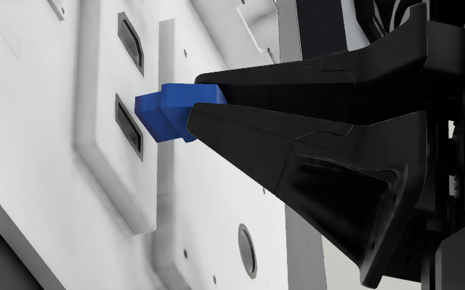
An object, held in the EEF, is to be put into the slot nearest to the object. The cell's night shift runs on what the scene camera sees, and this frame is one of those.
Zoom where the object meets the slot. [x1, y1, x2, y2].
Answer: [110, 80, 230, 200]
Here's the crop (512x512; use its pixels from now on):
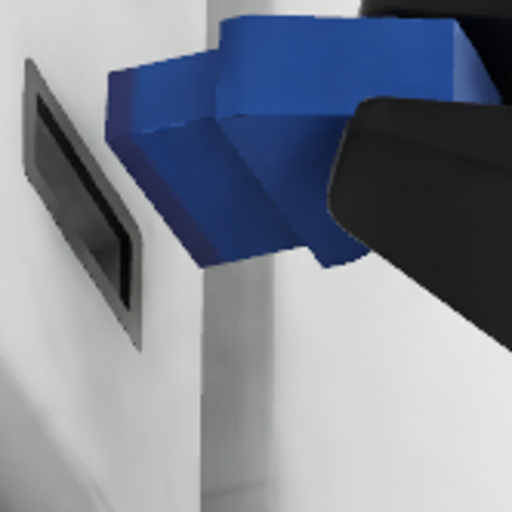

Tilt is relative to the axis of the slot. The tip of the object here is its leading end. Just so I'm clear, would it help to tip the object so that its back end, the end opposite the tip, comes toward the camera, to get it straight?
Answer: No

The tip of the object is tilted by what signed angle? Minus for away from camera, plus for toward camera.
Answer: -3°

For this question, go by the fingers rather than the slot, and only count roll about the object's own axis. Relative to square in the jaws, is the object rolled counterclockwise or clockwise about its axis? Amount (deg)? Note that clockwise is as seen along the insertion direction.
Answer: 9 degrees counterclockwise

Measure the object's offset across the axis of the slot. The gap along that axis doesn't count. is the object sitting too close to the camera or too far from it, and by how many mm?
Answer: too far from the camera, 3.5 mm

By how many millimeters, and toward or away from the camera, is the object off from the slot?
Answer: 3.5 mm away from the camera.

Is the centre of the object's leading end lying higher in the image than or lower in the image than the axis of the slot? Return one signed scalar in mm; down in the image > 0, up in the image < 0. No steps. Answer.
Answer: -1.1

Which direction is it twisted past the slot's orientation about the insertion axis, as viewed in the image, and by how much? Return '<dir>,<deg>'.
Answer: counterclockwise,4

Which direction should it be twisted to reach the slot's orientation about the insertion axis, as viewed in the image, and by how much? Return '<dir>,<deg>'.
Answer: clockwise,4

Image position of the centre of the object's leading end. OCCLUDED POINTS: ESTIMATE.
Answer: [153, 171]

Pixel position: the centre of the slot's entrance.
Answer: [83, 203]

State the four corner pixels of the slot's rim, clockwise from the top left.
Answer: [35, 88], [132, 239], [130, 316], [32, 165]

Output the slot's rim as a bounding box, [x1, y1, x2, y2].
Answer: [32, 88, 132, 316]

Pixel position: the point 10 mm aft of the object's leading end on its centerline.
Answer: [274, 145]

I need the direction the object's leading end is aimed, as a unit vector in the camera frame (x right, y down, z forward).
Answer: [-0.93, 0.19, 0.30]

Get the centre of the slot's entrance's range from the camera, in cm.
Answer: 57.8 cm

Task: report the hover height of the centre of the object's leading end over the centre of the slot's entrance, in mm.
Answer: 5.0

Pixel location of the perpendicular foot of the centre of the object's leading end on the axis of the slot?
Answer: [143, 188]

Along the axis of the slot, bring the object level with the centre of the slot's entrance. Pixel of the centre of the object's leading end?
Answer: [93, 186]
